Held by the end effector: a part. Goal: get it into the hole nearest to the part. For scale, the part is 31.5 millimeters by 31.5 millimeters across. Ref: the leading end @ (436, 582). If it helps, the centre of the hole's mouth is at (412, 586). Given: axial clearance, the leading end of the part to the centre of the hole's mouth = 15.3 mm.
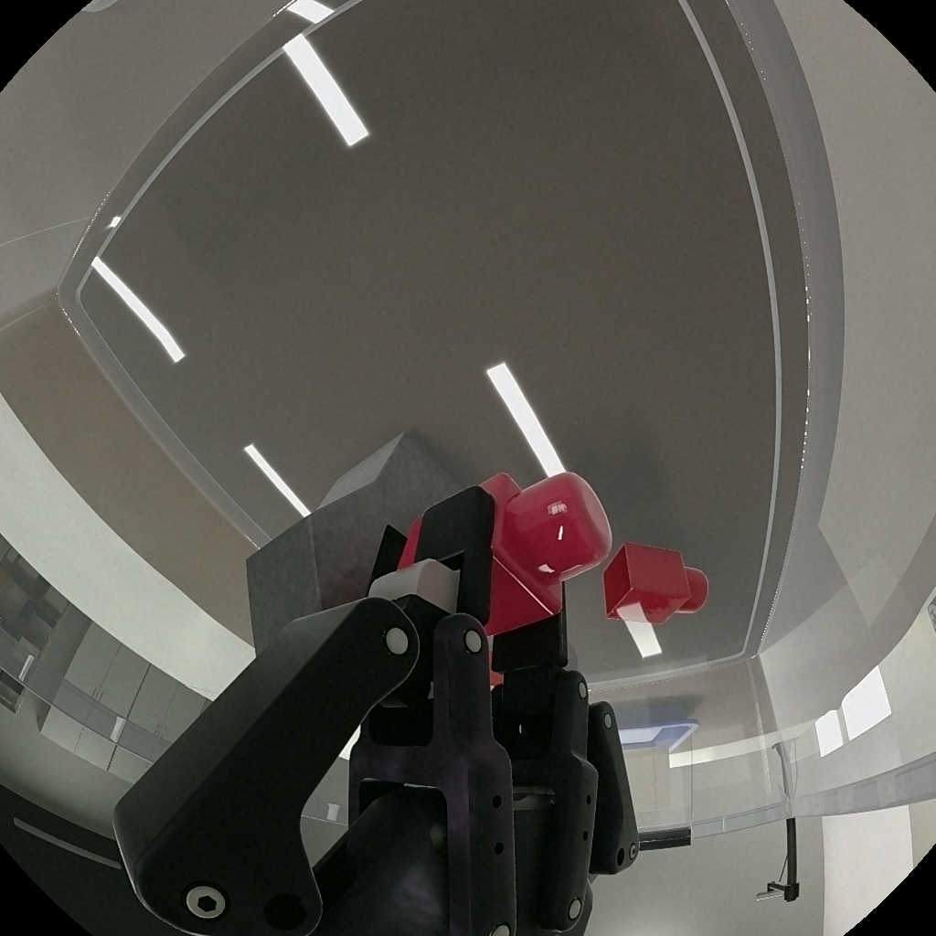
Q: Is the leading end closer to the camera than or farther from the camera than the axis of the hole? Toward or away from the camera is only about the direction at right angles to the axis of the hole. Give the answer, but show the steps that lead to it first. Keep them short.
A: Leading end at (436, 582), hole at (412, 586)
Gap along the axis ≈ 15.3 mm
Pushed straight in, it lands at (404, 594)
Its miss has a component of 9.8 px closer to the camera
Scale that way ≈ 1.98 px/mm
Offset = 9.8 / 1.98 = 4.9 mm
=> closer
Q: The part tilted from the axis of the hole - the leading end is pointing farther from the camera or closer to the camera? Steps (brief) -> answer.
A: If it were straight, the part would be seen about 50° from end-on
It's seen about 52° from end-on
Its tail end leans 52 - 50 = 2° farther from the camera, so its leading end points closer to the camera
=> closer
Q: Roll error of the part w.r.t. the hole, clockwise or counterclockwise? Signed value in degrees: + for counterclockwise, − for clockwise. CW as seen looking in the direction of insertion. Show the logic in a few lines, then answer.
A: Across its leading end, its midline runs from (402, 553) to (467, 608)
Matched to the hole, that would run from (400, 558) to (467, 604)
So it's rolled about 7° clockwise
=> -7
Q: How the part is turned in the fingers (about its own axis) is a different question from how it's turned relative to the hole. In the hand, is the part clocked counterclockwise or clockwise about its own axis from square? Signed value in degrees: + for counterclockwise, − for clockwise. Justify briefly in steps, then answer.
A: Across its leading end, its midline runs from (402, 553) to (467, 608)
Square in the fingers, that would run from (400, 560) to (467, 601)
So it's rolled about 10° clockwise
=> -10
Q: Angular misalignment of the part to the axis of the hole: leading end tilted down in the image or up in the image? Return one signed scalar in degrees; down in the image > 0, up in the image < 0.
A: 2
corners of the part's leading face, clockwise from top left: (414, 519), (473, 574), (459, 647), (387, 593)
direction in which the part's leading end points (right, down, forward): [-0.76, 0.46, 0.46]
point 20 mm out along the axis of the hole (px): (453, 571)
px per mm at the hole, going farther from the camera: 1.9
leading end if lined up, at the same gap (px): (443, 575)
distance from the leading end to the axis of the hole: 5.2 mm
